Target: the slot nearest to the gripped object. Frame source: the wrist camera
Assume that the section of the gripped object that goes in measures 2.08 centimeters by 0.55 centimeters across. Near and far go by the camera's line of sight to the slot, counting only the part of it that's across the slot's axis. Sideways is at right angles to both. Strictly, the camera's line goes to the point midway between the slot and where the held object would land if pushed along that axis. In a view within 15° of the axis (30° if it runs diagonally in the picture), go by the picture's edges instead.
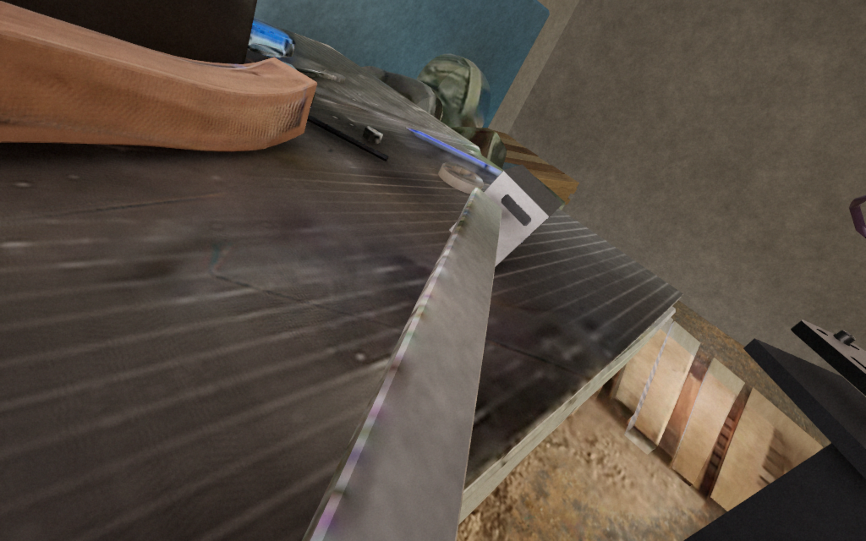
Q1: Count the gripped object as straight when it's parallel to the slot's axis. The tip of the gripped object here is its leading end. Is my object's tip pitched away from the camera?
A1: Yes.

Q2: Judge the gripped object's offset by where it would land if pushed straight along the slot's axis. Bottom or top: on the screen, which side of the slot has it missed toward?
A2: top

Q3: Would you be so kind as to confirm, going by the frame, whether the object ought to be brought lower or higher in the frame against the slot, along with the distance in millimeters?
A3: Lower, 13.1 mm

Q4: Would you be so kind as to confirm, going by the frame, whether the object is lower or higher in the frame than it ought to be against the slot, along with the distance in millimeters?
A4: Higher, 13.1 mm

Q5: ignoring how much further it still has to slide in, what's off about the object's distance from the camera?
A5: it's too far

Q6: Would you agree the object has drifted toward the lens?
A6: No

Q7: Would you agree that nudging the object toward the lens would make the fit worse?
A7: No

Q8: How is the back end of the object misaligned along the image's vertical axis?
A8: Tilted down

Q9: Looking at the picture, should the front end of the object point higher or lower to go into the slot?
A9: lower

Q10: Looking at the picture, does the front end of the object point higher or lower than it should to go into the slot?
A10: higher
